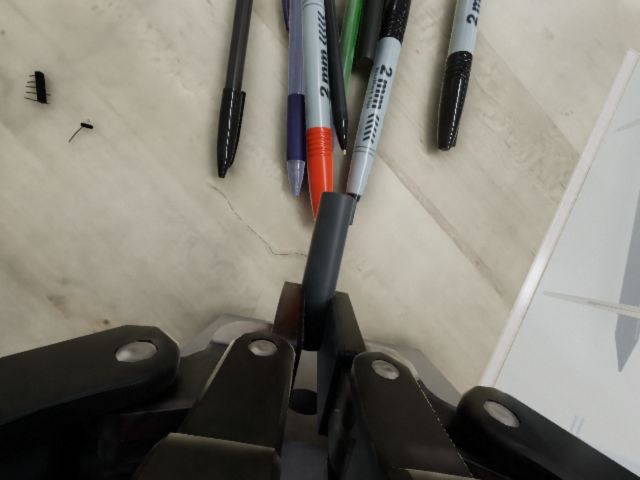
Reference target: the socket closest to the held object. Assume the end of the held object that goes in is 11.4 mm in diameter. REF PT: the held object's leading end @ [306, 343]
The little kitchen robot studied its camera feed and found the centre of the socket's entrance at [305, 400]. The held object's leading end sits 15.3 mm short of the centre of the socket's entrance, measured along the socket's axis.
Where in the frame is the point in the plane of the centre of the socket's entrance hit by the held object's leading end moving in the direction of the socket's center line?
[297, 389]
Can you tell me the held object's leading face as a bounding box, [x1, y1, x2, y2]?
[289, 336, 323, 352]
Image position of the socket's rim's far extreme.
[306, 389]
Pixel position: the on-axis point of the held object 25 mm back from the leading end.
[322, 269]
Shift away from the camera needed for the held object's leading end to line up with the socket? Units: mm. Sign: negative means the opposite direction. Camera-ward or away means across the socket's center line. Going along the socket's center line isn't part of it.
-5.1
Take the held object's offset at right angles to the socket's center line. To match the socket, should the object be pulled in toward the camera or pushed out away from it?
Pulled in
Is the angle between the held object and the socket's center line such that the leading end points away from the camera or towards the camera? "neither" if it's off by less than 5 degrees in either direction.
neither
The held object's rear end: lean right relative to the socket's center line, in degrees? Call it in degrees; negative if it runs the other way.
1
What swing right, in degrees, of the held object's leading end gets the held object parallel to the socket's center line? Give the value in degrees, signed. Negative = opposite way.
1
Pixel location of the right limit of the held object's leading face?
[323, 347]
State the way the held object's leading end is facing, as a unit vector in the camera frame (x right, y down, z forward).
[-0.21, 0.98, 0.00]
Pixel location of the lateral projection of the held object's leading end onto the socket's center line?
[314, 352]
